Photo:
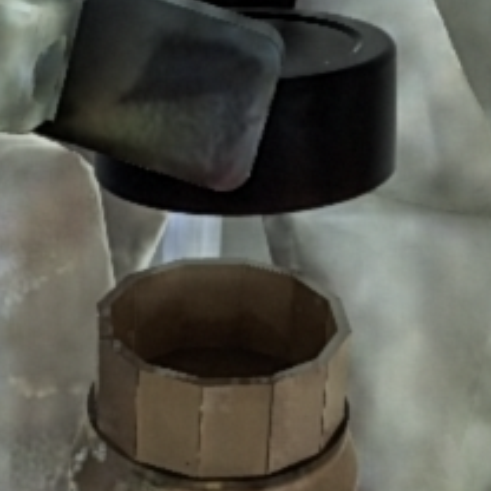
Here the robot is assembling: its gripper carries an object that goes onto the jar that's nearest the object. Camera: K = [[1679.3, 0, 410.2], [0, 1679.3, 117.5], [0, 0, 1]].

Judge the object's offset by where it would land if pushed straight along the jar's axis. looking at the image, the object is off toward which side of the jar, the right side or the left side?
the right side

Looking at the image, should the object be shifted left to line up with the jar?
Yes

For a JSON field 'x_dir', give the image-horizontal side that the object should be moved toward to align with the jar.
left

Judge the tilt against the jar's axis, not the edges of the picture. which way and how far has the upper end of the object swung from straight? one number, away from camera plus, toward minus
+7°

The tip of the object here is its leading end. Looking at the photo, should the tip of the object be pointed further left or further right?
It should be pointed further left.

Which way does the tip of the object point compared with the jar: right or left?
Right

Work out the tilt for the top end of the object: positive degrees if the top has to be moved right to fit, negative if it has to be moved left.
+5°
